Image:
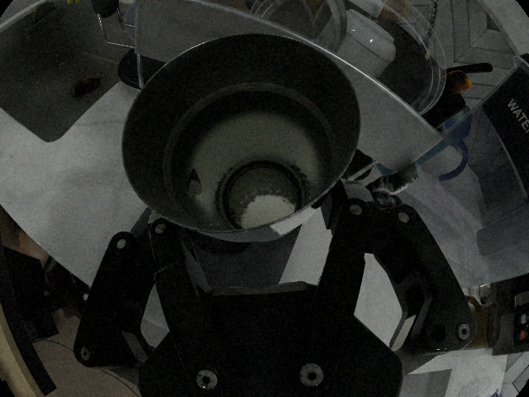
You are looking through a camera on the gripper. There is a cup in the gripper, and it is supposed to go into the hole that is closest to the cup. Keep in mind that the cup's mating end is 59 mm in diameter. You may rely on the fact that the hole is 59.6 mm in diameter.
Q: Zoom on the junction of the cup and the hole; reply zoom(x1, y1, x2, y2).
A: zoom(80, 0, 390, 310)
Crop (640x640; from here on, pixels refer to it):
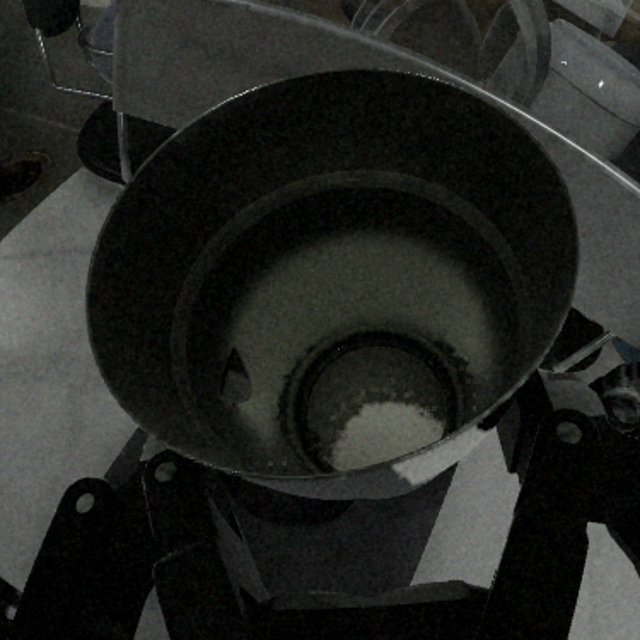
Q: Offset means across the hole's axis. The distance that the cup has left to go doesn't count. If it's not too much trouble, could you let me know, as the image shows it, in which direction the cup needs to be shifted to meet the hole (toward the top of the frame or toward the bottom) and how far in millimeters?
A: Toward the bottom of the frame, 7 mm
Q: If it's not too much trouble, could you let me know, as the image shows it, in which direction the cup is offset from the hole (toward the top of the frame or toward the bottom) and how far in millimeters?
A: Toward the top of the frame, 7 mm
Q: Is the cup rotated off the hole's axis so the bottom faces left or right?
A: Right
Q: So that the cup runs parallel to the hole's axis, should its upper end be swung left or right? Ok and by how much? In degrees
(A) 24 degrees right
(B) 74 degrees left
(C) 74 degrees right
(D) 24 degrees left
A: A
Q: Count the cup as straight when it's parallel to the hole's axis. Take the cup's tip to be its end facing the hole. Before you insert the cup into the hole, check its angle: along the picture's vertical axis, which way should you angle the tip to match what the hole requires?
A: Down
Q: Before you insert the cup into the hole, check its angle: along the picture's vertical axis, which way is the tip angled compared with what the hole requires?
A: Up
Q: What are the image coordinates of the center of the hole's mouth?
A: (295, 435)
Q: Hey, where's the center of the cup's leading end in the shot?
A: (376, 411)
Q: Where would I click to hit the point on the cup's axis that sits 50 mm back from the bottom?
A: (356, 350)
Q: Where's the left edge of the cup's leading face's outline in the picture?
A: (297, 408)
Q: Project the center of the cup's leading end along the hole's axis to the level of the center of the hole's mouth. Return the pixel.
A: (365, 425)
